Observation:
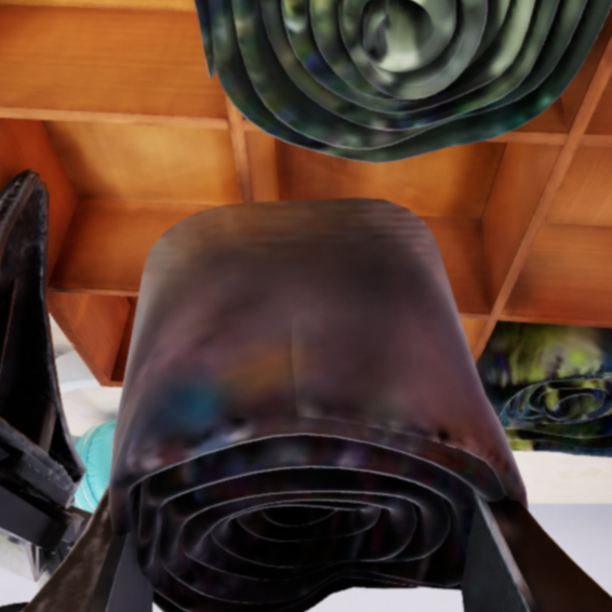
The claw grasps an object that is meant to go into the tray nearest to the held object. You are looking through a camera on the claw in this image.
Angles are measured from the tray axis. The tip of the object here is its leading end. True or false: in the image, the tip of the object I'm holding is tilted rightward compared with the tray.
False
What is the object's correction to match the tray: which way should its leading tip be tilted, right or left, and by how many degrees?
Right, 8 degrees
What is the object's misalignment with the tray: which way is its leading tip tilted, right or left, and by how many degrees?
Left, 8 degrees
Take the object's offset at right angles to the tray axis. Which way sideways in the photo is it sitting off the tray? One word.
left
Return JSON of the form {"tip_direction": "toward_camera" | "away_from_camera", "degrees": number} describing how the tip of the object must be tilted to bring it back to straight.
{"tip_direction": "toward_camera", "degrees": 12}
